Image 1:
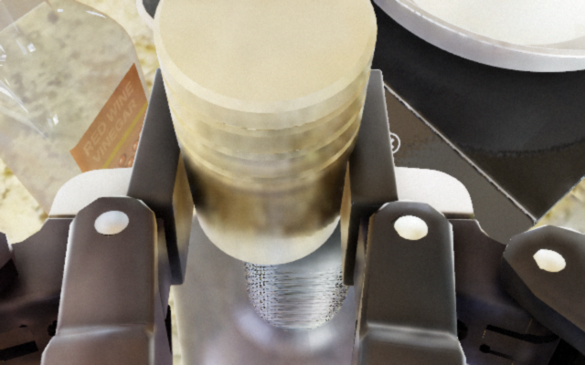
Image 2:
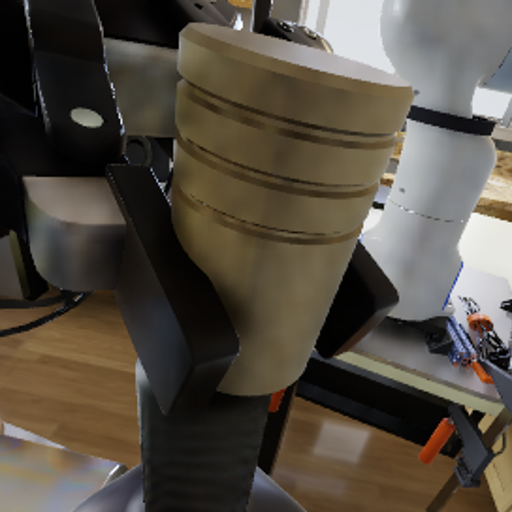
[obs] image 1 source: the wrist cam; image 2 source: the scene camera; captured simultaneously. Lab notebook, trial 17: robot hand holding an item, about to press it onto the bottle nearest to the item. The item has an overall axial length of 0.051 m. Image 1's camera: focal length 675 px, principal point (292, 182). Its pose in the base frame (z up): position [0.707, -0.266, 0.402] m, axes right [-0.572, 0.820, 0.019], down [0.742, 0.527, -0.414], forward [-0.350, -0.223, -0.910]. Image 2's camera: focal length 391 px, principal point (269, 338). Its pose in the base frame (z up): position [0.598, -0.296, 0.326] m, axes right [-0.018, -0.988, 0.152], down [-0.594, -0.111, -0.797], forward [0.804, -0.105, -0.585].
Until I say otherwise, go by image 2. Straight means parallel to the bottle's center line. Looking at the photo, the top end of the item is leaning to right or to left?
right
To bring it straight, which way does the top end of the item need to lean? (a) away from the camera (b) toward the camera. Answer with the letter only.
a
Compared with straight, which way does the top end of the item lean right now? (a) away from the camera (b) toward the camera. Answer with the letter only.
b
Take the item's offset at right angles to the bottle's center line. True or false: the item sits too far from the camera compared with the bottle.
True
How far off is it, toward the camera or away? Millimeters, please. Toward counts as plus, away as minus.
-4 mm
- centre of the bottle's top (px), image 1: (303, 205)
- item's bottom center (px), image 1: (269, 197)
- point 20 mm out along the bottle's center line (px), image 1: (307, 163)
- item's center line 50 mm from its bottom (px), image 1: (265, 22)
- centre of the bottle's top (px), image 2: (208, 365)
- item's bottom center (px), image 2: (239, 341)
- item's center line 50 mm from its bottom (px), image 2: (300, 62)
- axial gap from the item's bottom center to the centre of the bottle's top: 4 mm
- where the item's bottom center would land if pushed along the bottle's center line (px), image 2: (237, 356)
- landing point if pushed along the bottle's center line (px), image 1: (269, 204)
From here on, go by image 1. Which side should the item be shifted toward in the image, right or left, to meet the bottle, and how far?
Right, 7 mm
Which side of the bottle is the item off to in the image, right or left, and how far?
Left, 7 mm
